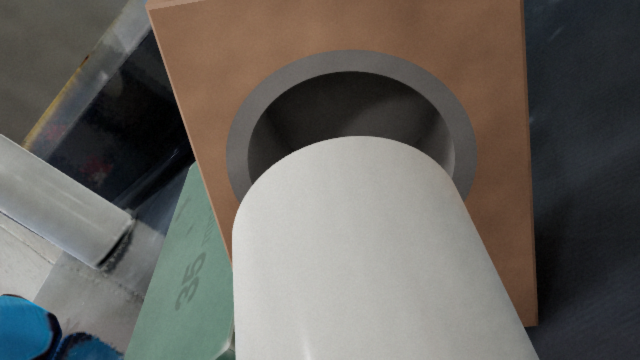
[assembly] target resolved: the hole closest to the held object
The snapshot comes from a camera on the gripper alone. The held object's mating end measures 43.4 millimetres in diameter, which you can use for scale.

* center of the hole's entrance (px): [350, 164]
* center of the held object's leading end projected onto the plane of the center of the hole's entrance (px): [348, 162]
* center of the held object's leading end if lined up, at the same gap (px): [350, 237]
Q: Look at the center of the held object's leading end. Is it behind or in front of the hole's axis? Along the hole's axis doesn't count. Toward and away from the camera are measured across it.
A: in front
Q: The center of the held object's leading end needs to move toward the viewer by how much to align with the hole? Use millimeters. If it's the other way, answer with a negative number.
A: -0.7
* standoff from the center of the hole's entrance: 25.2 mm
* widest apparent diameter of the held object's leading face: 233 px
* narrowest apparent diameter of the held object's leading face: 184 px
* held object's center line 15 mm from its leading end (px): [361, 287]
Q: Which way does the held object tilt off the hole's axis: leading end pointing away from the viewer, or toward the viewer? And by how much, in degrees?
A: 1 degree away
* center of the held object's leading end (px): [348, 234]
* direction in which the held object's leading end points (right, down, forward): [-0.12, -0.54, 0.84]
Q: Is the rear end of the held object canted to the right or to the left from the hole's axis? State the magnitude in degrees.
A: 9 degrees right
